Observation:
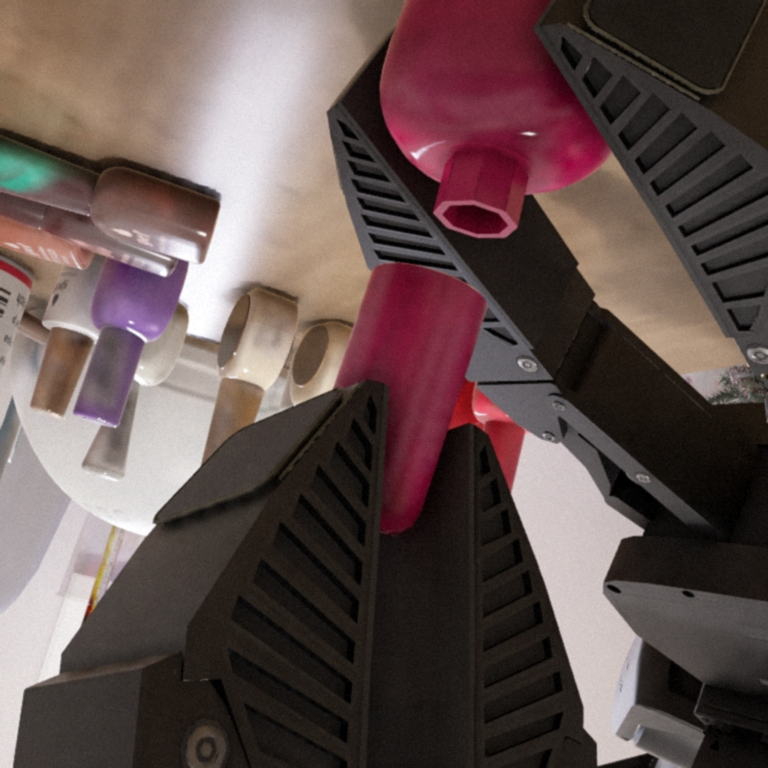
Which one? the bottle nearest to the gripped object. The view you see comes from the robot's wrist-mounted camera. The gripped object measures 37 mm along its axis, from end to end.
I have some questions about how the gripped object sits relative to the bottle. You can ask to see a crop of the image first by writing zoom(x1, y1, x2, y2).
zoom(240, 30, 640, 430)
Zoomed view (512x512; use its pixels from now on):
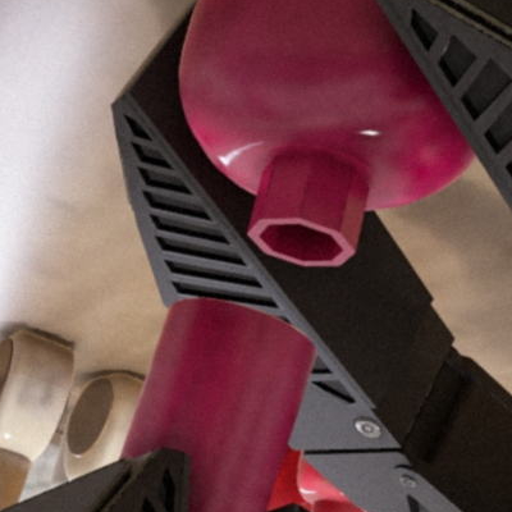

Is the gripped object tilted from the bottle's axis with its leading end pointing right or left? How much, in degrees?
Right, 4 degrees

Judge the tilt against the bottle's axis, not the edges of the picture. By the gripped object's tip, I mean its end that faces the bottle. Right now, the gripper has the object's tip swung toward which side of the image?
Right

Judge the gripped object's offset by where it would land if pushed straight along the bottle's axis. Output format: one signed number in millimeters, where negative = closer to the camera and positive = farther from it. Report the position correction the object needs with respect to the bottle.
6.3

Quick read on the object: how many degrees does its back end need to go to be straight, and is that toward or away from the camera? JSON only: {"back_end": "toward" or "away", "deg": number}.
{"back_end": "toward", "deg": 4}

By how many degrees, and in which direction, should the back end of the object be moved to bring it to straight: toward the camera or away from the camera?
4°, toward the camera
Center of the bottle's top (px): [301, 243]
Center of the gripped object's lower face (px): [244, 327]
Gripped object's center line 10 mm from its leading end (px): [217, 407]
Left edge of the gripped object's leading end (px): [170, 304]
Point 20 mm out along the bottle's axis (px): [264, 393]
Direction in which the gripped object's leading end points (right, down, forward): [0.31, -0.94, 0.16]
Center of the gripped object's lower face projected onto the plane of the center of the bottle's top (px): [272, 214]
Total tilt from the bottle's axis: 6 degrees
